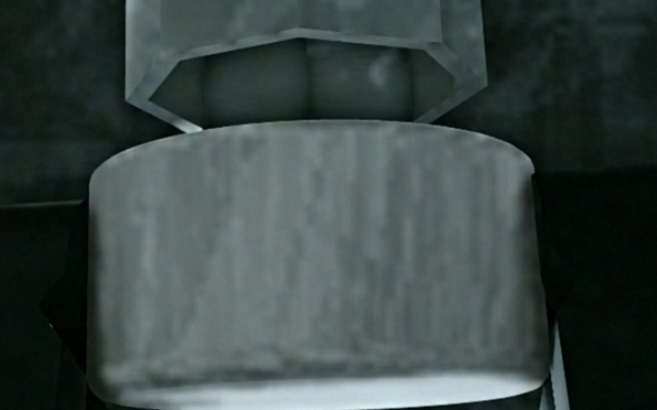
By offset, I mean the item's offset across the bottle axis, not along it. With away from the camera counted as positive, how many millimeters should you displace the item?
-2 mm
